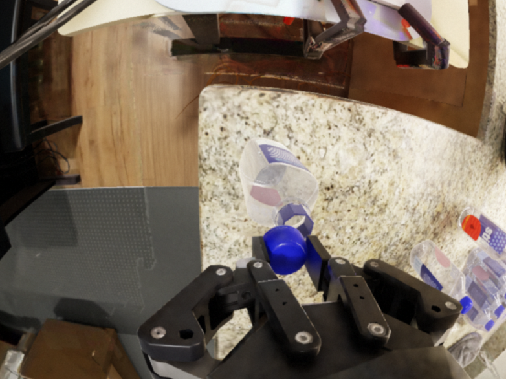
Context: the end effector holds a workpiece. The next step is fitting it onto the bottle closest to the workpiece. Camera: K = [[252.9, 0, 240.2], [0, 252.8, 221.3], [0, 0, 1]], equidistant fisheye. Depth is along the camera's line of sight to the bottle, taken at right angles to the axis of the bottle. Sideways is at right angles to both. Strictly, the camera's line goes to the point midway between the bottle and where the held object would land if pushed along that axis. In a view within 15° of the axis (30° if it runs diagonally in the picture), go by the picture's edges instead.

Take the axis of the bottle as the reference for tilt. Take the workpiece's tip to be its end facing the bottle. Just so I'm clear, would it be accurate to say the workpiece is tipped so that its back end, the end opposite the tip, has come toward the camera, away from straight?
Yes
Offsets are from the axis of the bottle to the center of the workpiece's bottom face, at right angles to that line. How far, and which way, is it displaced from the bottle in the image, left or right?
15.3 mm left
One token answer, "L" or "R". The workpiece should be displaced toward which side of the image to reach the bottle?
R
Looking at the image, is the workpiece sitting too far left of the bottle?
Yes
